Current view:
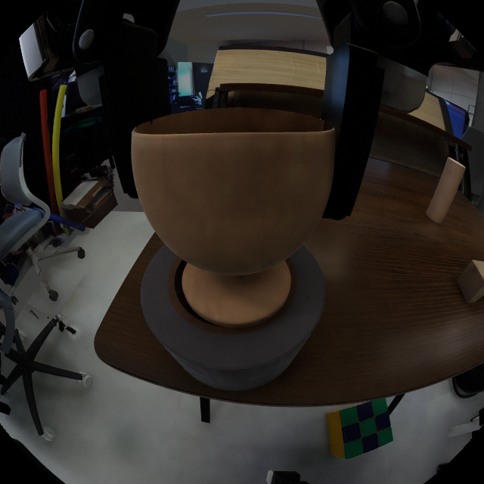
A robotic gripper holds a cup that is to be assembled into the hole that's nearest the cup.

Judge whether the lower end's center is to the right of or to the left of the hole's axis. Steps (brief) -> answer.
Lower end at [236, 280], hole at [231, 274]
Gap along the axis ≈ 0.9 mm
Pushed straight in, it lands at [236, 281]
Its miss has a component of 4.3 px to the right
Scale that way ≈ 2.54 px/mm
Offset = 4.3 / 2.54 = 1.7 mm
Final answer: Right

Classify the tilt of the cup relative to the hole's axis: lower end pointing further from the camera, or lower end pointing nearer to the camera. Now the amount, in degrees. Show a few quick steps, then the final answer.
If it were straight, the cup would be seen about 38° from end-on
It's seen about 38° from end-on
Its back end leans 38 - 38 = 0°
Final answer: 0°

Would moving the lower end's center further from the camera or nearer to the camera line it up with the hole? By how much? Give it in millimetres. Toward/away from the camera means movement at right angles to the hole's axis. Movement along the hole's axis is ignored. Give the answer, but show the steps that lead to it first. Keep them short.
Lower end at [236, 280], hole at [231, 274]
Gap along the axis ≈ 0.9 mm
Pushed straight in, it lands at [236, 281]
Its miss has a component of 7.9 px nearer to the camera
Scale that way ≈ 1.96 px/mm
Offset = 7.9 / 1.96 = 4.0 mm
Final answer: Further, 4.0 mm

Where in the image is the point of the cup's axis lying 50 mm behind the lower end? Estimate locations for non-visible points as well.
[233, 146]

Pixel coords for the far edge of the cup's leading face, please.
[234, 244]

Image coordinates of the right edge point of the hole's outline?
[289, 270]

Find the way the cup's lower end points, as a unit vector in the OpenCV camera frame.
[0.00, 0.75, 0.66]

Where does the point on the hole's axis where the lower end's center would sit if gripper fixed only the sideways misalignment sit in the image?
[231, 272]
